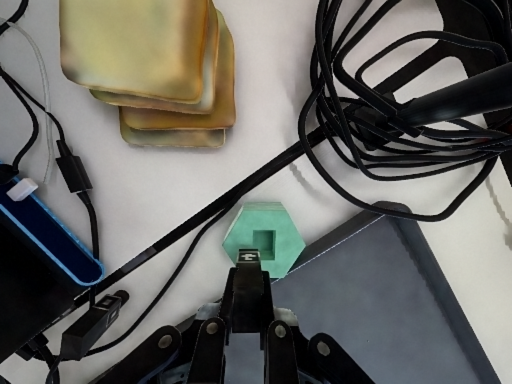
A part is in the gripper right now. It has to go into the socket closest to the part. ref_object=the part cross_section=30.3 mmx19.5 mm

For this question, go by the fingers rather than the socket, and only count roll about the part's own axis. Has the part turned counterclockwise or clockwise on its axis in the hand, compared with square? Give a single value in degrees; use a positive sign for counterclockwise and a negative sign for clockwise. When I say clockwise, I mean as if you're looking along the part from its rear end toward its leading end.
3
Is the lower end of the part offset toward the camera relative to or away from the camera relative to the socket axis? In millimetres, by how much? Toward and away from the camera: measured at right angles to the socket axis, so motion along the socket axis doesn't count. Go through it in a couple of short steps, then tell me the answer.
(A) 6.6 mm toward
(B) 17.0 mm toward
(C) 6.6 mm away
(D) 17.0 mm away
Leading end at (248, 258), socket at (264, 245)
Gap along the axis ≈ 12.1 mm
Pushed straight in, it lands at (248, 251)
Its miss has a component of 5.6 px away from the camera
Scale that way ≈ 0.85 px/mm
Offset = 5.6 / 0.85 = 6.6 mm
So: C
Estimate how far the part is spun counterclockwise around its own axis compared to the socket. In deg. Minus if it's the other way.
-1
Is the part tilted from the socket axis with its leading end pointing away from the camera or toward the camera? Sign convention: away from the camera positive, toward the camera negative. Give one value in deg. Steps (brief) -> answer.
If it were straight, the part would be seen about 32° from end-on
It's seen about 26° from end-on
Its rear end leans 32 - 26 = 6° toward the camera, so its leading end points away from the camera
So: 6
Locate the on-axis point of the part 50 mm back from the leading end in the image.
(248, 291)
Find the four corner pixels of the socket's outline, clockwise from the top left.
(252, 230), (275, 230), (274, 260), (252, 260)
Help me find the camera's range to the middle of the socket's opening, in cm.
18.6 cm
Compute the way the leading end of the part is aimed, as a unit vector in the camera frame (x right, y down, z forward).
[-0.04, -0.06, 1.00]
